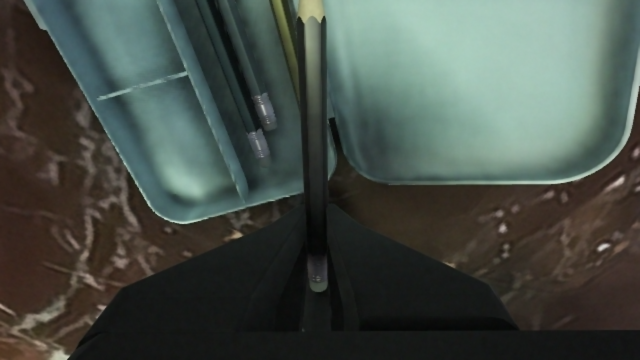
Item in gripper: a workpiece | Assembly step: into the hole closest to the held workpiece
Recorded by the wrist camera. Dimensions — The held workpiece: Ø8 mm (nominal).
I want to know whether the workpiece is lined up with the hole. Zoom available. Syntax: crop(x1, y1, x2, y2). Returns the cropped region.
crop(250, 230, 360, 340)
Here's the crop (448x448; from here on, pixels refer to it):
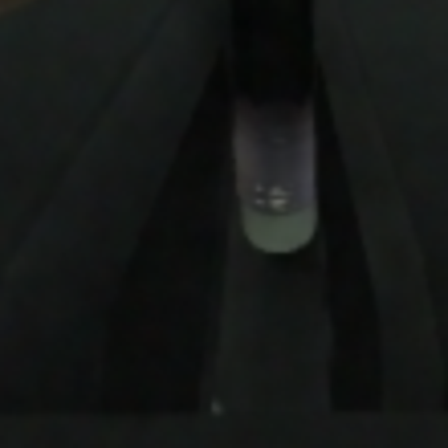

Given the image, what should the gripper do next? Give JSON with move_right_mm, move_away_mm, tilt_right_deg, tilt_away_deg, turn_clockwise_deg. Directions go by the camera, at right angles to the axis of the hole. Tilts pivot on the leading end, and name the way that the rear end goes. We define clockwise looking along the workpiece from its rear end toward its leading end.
{"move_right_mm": 2.2, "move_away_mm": 2.1, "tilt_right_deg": -11, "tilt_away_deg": 3, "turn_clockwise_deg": 0}

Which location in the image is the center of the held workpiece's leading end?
(279, 229)

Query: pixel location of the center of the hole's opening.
(304, 231)

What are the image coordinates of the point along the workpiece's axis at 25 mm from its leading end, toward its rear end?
(273, 17)

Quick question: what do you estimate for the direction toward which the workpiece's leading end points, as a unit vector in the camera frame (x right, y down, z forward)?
[0.02, 0.89, 0.45]

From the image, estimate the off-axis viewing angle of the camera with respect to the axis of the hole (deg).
46 deg

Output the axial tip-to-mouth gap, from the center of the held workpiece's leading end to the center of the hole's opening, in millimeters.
3.1 mm

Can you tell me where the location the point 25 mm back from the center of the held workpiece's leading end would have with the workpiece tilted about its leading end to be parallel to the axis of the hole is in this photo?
(215, 21)

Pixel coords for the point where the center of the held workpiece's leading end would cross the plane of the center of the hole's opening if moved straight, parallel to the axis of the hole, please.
(286, 253)
